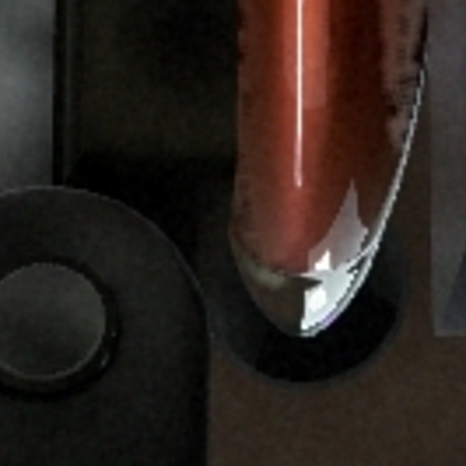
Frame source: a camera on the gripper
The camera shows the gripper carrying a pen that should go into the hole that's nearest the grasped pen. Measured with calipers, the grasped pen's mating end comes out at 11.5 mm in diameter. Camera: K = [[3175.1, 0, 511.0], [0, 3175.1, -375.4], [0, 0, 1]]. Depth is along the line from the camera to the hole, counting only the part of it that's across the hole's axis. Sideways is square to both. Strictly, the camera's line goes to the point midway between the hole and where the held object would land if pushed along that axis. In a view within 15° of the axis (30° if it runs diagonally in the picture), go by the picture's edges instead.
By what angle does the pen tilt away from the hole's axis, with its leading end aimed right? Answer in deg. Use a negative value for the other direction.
-10
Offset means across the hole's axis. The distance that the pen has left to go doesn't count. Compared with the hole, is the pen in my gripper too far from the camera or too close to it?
It's too close to the camera.
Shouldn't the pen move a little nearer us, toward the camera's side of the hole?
No
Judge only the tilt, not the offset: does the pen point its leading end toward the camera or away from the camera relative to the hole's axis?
Toward
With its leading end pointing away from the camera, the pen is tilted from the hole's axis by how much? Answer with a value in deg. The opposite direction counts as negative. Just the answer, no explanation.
-5
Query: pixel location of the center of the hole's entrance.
(306, 286)
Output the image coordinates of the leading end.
(300, 310)
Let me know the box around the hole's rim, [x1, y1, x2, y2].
[210, 194, 401, 381]
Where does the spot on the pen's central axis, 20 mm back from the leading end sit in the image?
(305, 164)
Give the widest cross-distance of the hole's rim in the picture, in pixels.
195
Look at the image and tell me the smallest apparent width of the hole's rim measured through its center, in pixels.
184
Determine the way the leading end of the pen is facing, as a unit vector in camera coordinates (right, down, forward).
[-0.07, 0.61, 0.79]
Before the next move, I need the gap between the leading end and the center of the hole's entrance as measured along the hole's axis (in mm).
3.1
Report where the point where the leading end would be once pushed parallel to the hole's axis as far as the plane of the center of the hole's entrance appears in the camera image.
(306, 325)
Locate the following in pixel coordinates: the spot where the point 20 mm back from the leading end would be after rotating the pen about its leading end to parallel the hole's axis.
(258, 209)
